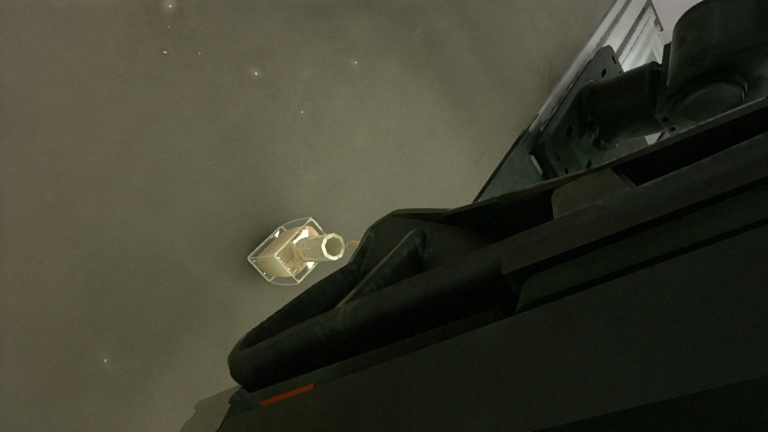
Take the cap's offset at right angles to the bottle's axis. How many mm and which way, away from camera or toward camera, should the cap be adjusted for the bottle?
5.9 mm toward the camera.
